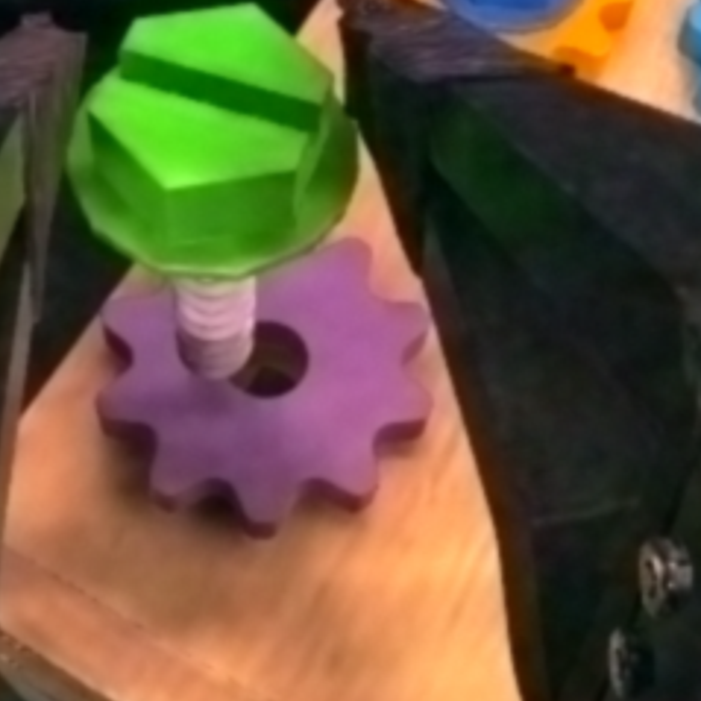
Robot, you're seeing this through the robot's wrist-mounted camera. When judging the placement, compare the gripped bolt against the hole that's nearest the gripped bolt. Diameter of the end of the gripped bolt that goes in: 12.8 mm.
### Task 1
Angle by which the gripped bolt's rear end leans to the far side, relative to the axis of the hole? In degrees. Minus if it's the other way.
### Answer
2
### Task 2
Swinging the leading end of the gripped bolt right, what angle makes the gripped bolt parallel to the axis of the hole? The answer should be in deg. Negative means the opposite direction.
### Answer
0
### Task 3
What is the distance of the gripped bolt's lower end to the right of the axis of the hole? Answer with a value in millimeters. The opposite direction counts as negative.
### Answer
-7.7
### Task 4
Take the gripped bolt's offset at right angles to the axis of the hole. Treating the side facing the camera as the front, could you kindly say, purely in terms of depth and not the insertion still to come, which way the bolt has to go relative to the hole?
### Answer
Toward the back
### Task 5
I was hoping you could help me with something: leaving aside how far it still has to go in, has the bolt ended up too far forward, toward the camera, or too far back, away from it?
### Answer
forward
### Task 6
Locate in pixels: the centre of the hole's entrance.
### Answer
(265, 358)
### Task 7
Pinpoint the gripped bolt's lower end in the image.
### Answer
(214, 347)
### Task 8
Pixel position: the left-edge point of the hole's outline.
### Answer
(222, 357)
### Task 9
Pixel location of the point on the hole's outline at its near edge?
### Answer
(264, 397)
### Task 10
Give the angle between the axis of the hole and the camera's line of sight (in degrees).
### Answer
25
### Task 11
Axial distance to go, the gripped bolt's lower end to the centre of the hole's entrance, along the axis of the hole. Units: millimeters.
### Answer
14.8 mm
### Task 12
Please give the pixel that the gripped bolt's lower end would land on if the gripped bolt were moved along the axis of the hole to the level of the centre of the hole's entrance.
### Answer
(214, 388)
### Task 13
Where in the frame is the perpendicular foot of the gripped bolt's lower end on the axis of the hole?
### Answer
(268, 316)
